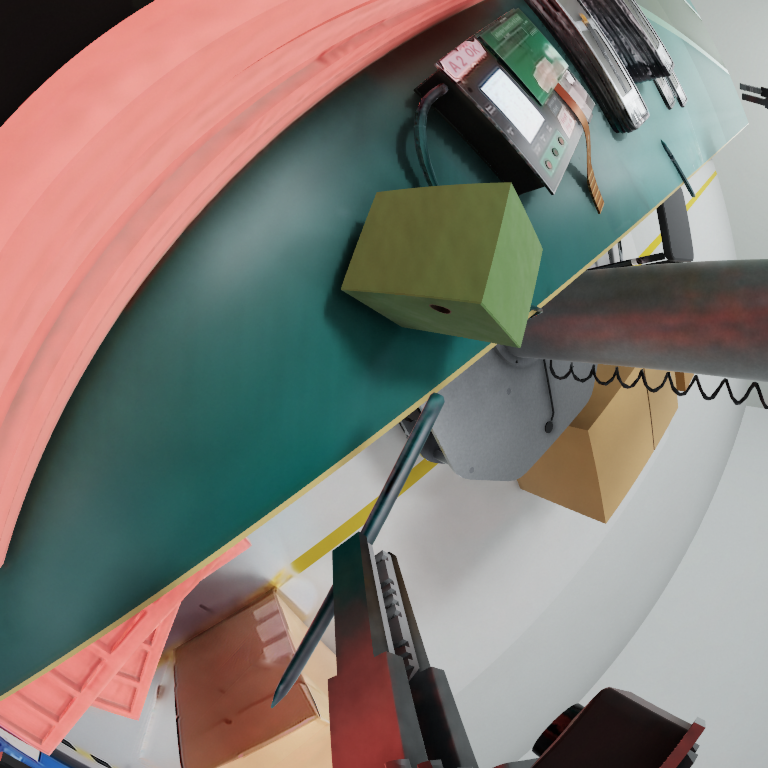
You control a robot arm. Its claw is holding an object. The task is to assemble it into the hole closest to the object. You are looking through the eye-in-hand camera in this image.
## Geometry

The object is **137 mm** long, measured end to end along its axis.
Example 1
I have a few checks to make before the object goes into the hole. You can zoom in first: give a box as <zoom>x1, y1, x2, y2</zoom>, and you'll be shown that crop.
<zoom>330, 260, 570, 500</zoom>
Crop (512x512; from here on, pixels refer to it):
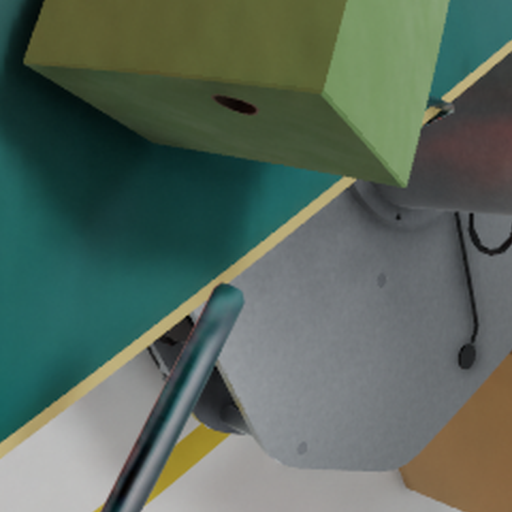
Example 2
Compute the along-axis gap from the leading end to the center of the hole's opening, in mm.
28.0 mm
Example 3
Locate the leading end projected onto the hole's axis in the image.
(183, 272)
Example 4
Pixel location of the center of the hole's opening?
(234, 105)
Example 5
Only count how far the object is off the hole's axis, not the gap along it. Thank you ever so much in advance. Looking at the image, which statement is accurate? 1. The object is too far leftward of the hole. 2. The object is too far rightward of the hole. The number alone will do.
2
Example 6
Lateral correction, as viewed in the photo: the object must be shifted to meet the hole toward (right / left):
Left
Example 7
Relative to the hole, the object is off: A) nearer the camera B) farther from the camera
B
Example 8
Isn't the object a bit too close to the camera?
No
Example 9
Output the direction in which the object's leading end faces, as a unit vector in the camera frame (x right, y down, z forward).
[0.45, -0.88, 0.17]
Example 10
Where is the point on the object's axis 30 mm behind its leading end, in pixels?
(148, 460)
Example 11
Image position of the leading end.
(233, 288)
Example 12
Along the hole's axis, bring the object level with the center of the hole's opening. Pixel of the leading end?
(282, 122)
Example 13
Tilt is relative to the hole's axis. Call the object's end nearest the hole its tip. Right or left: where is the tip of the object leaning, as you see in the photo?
right
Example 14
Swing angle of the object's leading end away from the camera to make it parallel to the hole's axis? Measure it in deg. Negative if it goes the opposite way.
-8
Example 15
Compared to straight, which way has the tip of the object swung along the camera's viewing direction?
Away from the camera
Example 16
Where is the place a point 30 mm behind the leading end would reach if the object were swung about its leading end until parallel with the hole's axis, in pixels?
(175, 468)
